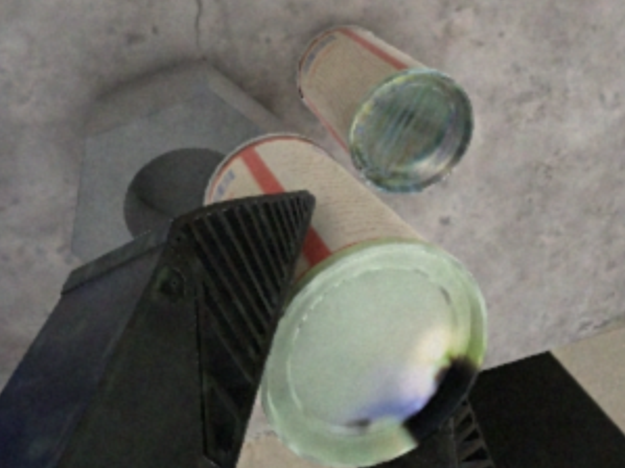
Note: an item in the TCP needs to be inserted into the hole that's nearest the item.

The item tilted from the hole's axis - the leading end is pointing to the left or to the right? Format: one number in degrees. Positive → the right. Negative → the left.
-3.9

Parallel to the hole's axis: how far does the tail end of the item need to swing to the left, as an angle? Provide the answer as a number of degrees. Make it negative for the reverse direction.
3.9

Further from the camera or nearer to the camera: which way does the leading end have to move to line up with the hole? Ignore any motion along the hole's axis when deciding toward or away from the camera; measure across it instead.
Further

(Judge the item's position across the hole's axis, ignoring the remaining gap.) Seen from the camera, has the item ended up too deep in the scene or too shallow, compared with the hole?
Too shallow

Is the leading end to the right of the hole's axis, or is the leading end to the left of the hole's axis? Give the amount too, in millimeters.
Right, 31 mm

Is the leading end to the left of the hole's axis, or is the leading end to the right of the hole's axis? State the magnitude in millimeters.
Right, 31 mm

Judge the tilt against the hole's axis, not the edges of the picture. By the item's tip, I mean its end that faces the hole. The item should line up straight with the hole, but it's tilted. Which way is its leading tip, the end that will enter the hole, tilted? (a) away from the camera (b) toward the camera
a

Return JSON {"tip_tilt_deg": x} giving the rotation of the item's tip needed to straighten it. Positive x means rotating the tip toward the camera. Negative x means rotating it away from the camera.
{"tip_tilt_deg": 5.8}

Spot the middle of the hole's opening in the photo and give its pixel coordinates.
[190, 206]

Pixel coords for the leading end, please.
[277, 203]

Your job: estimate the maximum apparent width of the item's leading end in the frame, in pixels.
148 px

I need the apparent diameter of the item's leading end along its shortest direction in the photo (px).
132 px

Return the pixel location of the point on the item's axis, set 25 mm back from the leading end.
[297, 233]

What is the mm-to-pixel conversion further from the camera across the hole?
2.1

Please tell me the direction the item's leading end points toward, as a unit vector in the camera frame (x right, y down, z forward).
[-0.32, -0.20, 0.93]

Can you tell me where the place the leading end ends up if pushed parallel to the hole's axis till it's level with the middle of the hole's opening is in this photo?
[256, 153]

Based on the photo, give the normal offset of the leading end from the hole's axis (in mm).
35 mm
